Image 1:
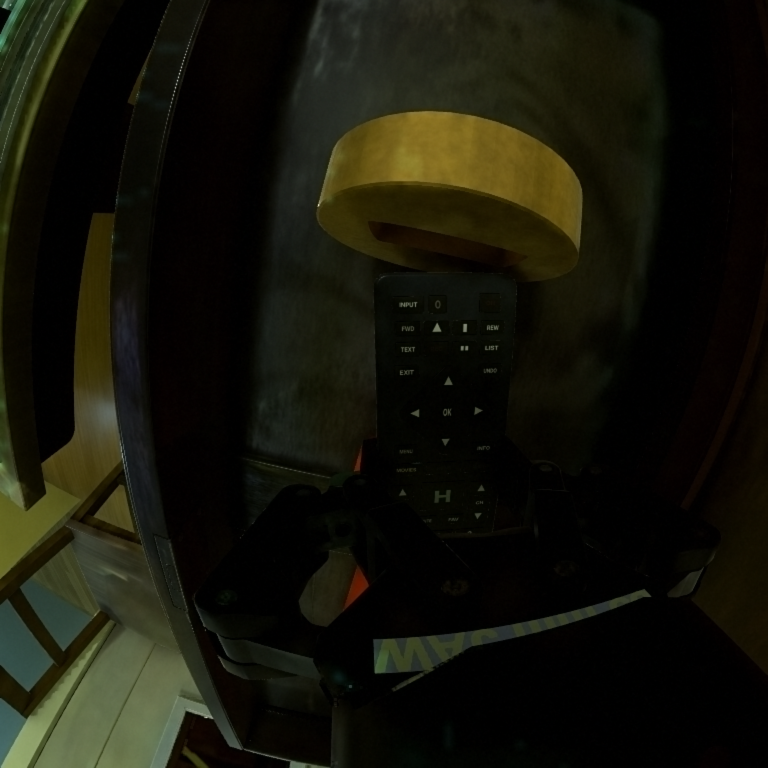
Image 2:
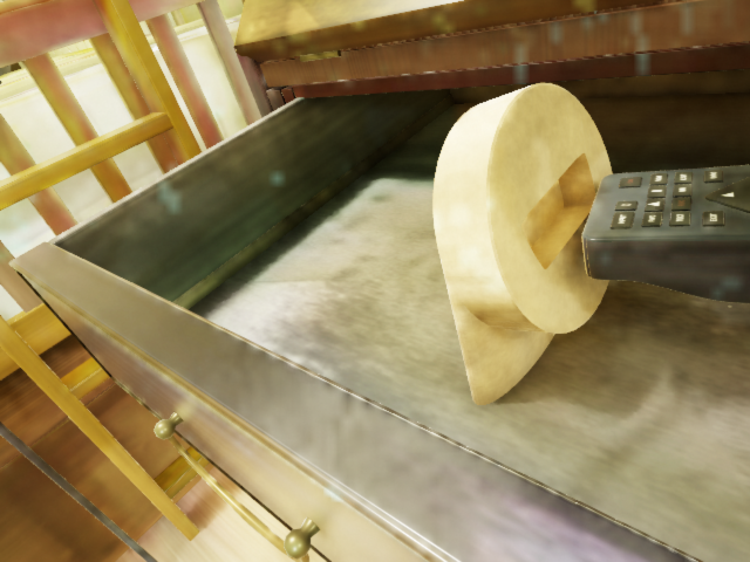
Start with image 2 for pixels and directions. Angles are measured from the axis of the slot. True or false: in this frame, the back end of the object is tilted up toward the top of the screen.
False
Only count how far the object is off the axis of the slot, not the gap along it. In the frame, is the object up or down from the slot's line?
It's down from the line in the frame.
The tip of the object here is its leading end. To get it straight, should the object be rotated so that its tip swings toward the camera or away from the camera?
Away from the camera
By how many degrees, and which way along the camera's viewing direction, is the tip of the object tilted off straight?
16° toward the camera
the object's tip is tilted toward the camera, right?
yes
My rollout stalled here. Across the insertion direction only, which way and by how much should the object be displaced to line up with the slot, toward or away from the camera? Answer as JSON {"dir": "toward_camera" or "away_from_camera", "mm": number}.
{"dir": "toward_camera", "mm": 6.0}
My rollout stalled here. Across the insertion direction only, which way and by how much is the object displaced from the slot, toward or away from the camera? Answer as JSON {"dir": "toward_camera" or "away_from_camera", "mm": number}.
{"dir": "away_from_camera", "mm": 6.0}
